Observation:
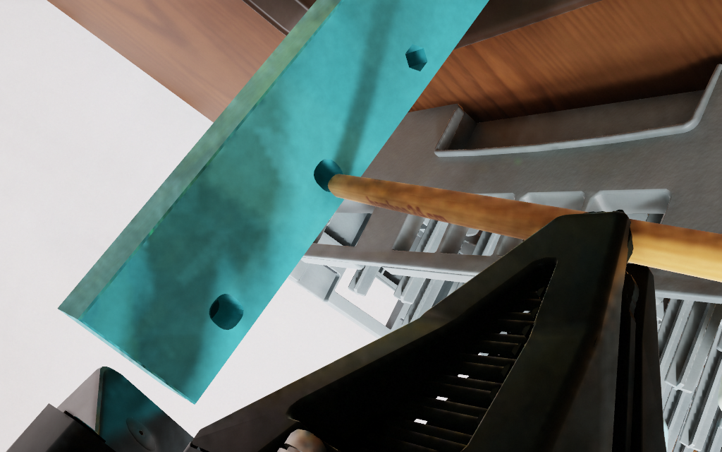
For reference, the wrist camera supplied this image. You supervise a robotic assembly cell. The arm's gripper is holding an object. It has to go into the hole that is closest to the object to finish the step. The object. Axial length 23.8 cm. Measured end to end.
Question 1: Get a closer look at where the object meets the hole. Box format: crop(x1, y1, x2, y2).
crop(310, 140, 410, 240)
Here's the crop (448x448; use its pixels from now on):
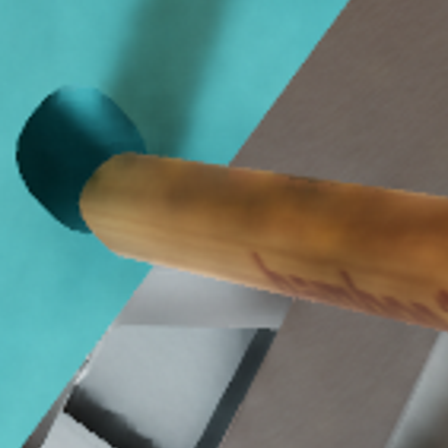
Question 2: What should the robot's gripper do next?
Tilt the object's rear end 6° toward the top of the picture and 7° away from the viewer, pivoting on its leading end. Shift the object 3.5 mm toward the top of the picture and 2.2 mm toward the viewer. Then push it straight in.
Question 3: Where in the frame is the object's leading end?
(121,204)
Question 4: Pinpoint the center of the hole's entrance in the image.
(82,158)
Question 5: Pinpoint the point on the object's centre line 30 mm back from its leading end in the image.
(308,239)
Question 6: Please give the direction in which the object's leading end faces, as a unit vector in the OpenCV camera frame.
[-0.42, -0.12, 0.90]
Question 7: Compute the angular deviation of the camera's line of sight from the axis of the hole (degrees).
29°
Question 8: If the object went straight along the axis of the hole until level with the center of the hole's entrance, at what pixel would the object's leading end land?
(114,204)
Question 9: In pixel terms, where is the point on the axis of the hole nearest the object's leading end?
(90,157)
